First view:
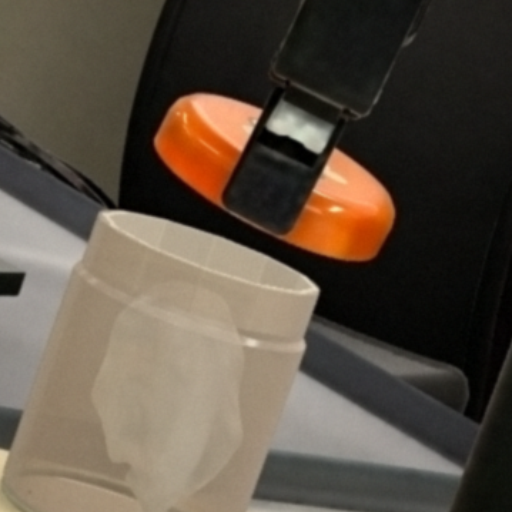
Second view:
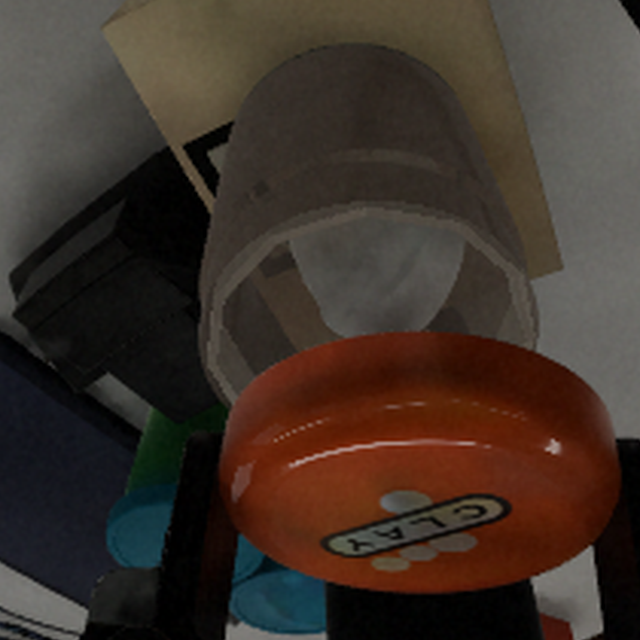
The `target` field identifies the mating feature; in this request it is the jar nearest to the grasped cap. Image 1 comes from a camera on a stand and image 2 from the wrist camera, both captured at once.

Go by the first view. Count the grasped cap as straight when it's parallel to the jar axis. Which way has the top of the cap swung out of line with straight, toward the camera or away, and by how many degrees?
Toward the camera, 7°
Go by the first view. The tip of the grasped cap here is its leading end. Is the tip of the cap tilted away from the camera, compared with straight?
Yes
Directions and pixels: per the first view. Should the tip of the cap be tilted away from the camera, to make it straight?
No
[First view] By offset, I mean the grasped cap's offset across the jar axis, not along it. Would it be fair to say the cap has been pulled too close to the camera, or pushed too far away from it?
pushed
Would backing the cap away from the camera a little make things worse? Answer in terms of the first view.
Yes
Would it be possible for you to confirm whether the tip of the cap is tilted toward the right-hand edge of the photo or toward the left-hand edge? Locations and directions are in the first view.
It is tilted toward the left-hand edge.
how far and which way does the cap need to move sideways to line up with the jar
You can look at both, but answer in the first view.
10 mm left
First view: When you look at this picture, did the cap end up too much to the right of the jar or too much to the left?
right
